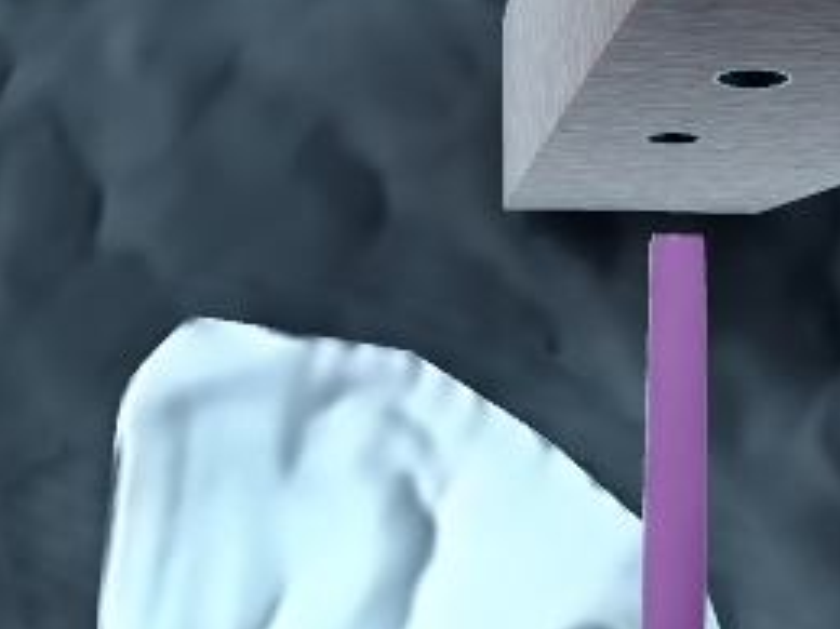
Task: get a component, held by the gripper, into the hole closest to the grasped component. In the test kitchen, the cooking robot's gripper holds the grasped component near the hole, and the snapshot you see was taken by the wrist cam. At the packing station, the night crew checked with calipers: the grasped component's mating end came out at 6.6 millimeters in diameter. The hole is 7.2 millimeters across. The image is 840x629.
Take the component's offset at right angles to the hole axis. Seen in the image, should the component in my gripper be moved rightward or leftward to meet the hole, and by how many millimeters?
Rightward, 8 mm
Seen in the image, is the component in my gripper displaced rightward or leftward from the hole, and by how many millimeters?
Leftward, 8 mm
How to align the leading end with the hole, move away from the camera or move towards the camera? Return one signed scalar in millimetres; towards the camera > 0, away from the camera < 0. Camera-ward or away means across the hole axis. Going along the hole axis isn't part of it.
-2
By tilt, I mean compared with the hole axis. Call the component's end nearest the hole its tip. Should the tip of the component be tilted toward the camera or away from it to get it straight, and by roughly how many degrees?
Away from the camera, 6°
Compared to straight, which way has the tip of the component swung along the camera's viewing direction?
Toward the camera
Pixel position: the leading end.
(677, 235)
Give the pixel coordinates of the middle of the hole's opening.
(752, 79)
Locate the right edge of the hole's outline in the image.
(788, 79)
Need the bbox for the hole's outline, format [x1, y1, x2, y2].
[717, 69, 787, 88]
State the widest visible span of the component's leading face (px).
55
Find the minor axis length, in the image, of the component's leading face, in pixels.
1
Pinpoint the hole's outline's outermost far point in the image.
(751, 88)
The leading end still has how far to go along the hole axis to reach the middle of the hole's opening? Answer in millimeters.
17 mm
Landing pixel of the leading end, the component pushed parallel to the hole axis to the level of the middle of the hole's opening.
(674, 75)
